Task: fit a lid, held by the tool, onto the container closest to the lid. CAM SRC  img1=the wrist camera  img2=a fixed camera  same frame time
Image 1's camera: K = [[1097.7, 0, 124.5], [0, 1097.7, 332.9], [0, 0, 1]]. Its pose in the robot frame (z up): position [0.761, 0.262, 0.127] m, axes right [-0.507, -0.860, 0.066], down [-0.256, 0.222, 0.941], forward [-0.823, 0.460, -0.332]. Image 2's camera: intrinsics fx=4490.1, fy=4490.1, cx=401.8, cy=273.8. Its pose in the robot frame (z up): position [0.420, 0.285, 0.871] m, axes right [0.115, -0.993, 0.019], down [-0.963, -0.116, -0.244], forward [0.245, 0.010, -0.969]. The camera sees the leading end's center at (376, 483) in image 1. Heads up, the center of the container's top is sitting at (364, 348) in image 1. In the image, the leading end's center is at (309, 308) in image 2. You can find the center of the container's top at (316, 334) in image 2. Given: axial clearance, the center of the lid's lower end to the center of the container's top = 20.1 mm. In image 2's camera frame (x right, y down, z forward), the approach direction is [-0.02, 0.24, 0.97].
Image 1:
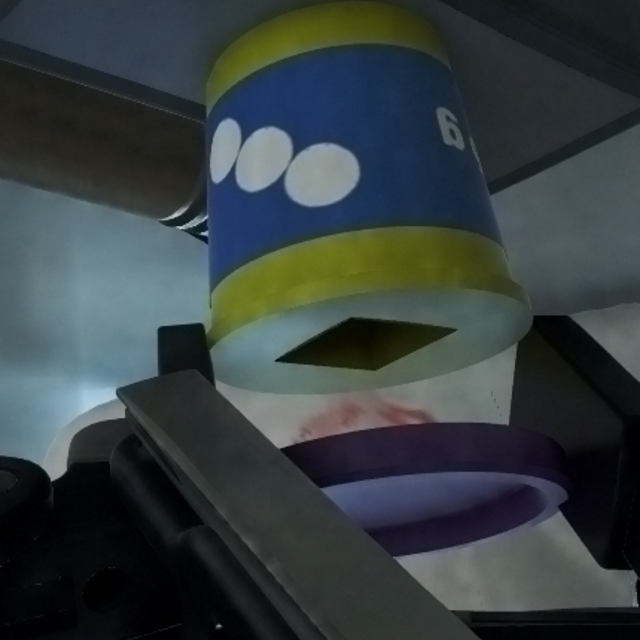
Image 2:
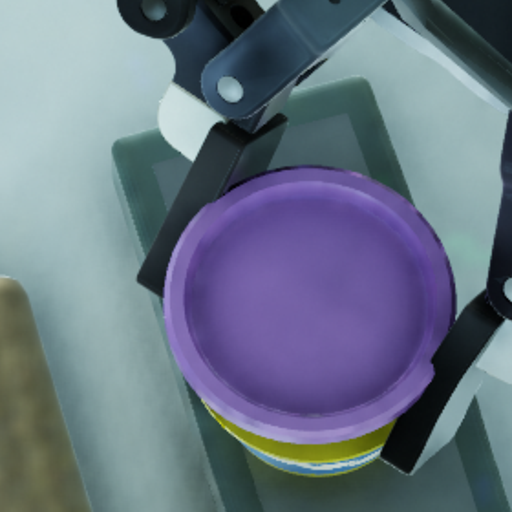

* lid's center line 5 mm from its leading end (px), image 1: (381, 517)
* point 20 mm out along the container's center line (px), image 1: (383, 480)
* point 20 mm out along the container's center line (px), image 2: (316, 307)
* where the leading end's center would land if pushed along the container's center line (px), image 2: (309, 334)
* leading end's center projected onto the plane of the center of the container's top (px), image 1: (357, 350)
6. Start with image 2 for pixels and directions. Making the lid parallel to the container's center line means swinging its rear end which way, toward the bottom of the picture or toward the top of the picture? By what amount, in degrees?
down, 4°
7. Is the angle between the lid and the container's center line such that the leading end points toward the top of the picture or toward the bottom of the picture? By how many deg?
down, 4°
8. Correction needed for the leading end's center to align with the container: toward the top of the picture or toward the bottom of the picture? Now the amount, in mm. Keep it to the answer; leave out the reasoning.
0 mm
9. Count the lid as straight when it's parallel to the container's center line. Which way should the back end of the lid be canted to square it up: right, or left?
It should be canted left.
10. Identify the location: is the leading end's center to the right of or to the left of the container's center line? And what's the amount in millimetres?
left, 1 mm
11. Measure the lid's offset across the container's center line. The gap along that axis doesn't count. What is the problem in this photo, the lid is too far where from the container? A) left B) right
A
